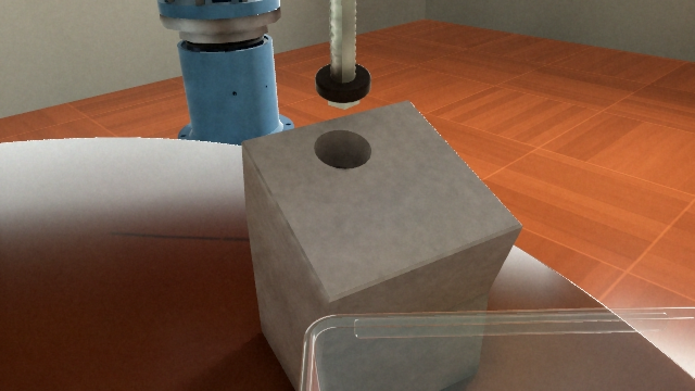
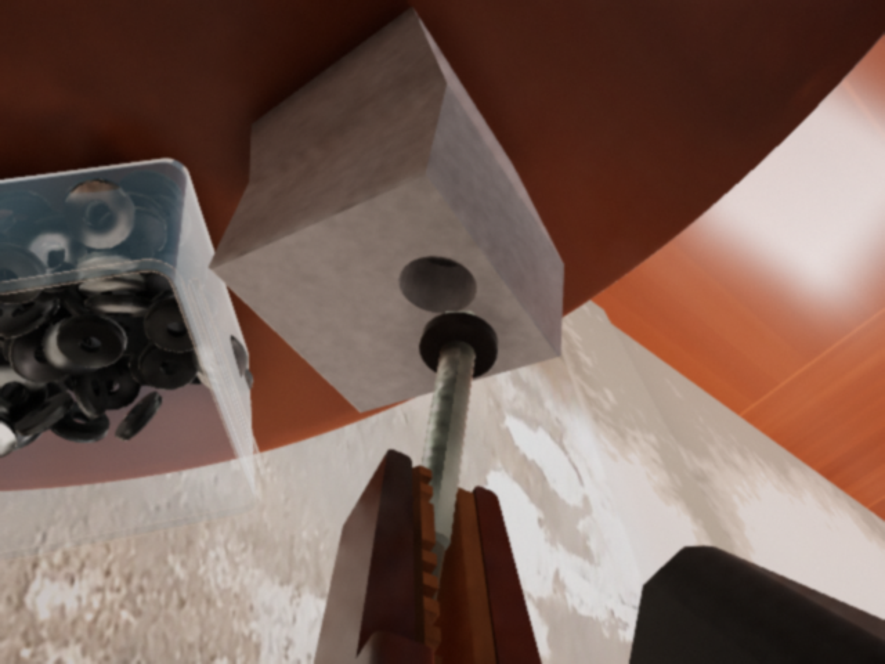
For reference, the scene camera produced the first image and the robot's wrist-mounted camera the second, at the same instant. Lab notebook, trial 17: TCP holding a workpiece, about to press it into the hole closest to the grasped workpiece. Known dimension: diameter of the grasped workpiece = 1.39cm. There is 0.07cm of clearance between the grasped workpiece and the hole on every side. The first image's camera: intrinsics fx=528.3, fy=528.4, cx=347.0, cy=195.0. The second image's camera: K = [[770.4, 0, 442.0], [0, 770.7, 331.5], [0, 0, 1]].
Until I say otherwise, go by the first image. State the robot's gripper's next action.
Swing the workpiece's back end 6 deg right, pivoting on its leading end. Move the workpiece 1.4 mm right and 6.0 mm toward the camera. Then push it straight in.
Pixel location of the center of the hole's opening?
x=342, y=148
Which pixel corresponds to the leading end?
x=343, y=99
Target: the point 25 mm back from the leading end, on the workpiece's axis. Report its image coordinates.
x=342, y=6
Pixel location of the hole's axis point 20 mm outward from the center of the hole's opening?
x=350, y=85
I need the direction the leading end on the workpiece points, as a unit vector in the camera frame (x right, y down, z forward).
[0.00, 0.70, 0.72]
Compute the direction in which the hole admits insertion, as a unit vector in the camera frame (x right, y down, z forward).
[-0.10, 0.68, 0.73]
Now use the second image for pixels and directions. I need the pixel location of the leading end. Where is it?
x=461, y=327
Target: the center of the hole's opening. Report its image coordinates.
x=437, y=285
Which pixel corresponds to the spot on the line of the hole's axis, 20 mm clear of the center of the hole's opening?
x=422, y=364
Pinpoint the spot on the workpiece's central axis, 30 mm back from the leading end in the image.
x=442, y=457
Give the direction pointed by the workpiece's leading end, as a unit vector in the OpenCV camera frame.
[0.12, -0.67, 0.73]
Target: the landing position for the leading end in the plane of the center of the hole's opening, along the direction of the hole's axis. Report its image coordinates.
x=468, y=283
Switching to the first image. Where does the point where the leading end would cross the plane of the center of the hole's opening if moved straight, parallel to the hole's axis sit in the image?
x=339, y=133
